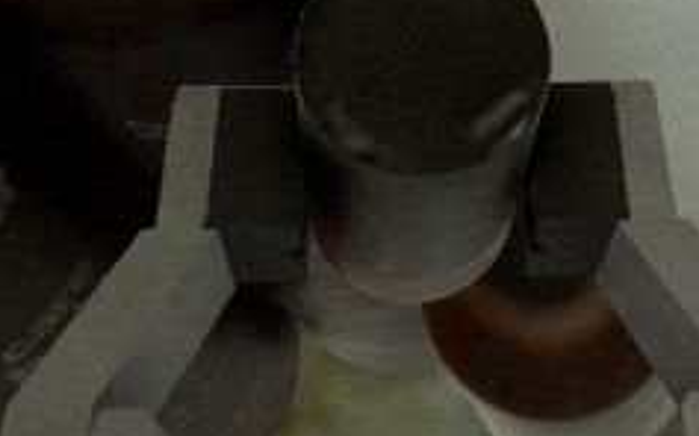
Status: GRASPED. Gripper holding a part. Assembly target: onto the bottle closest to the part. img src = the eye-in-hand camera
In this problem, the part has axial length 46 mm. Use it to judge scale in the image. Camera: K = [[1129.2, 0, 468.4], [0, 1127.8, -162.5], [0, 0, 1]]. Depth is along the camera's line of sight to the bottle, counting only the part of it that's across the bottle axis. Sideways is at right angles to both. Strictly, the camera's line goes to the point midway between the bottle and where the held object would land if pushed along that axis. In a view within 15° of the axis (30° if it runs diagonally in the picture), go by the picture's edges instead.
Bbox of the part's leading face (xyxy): [310, 107, 511, 305]
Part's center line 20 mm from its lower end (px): [415, 143]
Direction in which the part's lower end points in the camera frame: [-0.07, 0.60, 0.79]
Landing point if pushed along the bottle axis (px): [451, 271]
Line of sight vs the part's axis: 19°
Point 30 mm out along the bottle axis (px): [518, 187]
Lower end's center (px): [411, 201]
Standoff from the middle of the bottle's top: 30.5 mm
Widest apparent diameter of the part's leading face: 202 px
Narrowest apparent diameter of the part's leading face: 198 px
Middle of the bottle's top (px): [544, 258]
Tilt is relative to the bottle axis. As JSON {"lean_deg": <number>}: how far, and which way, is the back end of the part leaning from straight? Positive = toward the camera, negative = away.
{"lean_deg": 6}
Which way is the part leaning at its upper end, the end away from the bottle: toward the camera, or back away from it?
Toward the camera
